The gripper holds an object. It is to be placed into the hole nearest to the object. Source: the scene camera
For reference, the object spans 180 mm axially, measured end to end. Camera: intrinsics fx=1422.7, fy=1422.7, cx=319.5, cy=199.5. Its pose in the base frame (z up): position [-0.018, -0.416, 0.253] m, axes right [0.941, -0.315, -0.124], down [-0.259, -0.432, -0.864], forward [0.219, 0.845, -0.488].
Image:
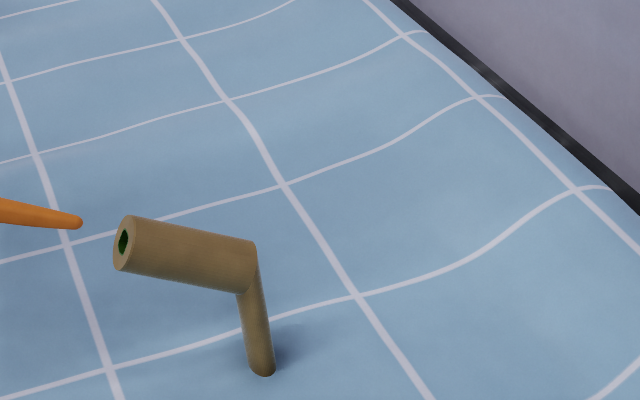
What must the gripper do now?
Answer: Swing the object's back end 12° nearer to the camera, pivoting on its leading end. Shift the object 2.7 mm toward the bottom of the picture. Then slide it straight in.
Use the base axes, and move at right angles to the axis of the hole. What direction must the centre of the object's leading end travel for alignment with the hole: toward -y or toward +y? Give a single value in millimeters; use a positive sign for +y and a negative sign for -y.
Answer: -1.0
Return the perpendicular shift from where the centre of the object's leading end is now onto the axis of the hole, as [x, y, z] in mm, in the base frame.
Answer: [-1.3, -1.0, -2.2]
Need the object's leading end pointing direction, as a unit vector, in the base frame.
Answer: [0.90, -0.17, -0.40]
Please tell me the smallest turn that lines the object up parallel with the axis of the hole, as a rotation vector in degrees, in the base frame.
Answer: [5, 6, 9]
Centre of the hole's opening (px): (123, 242)
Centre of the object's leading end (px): (83, 224)
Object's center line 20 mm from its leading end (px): (10, 210)
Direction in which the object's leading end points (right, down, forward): [0.95, 0.18, 0.25]
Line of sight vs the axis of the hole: 72°
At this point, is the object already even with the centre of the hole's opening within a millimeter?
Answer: No
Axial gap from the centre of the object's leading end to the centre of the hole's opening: 12.4 mm
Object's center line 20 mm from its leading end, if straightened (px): (12, 209)
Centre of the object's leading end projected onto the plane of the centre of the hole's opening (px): (125, 232)
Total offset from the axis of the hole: 2.7 mm
